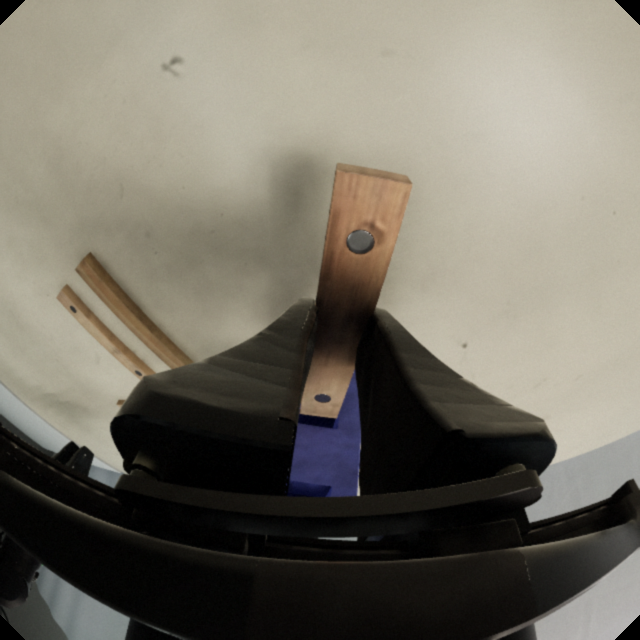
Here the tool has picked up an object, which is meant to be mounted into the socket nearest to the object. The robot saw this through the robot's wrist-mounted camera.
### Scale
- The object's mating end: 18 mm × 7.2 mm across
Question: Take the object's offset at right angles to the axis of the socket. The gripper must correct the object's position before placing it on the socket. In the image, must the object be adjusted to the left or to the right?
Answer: To the left

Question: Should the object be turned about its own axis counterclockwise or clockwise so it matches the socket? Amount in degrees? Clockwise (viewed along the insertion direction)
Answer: 2° clockwise

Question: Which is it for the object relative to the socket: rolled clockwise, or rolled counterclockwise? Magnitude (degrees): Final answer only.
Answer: 2° counterclockwise

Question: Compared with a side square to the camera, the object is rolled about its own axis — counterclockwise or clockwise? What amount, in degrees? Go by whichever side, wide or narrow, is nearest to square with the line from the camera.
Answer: 7° counterclockwise

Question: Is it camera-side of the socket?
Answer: No.

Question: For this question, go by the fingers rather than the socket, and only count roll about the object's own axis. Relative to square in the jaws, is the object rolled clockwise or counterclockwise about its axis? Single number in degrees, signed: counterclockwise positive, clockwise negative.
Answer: 0

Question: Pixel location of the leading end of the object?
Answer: (318, 409)

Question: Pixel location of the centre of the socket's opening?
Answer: (314, 413)

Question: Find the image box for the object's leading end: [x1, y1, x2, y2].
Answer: [299, 401, 337, 418]

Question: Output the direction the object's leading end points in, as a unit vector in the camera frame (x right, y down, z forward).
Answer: [-0.12, 0.71, 0.69]

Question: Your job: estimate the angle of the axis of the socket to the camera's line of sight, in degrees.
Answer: 29

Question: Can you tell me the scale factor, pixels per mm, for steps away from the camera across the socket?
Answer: 1.8

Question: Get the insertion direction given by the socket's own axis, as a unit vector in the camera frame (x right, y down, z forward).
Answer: [-0.11, 0.72, 0.69]

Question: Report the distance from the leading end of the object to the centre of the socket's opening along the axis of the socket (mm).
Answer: 1

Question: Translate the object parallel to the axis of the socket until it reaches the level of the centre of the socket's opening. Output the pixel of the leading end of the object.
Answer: (318, 411)
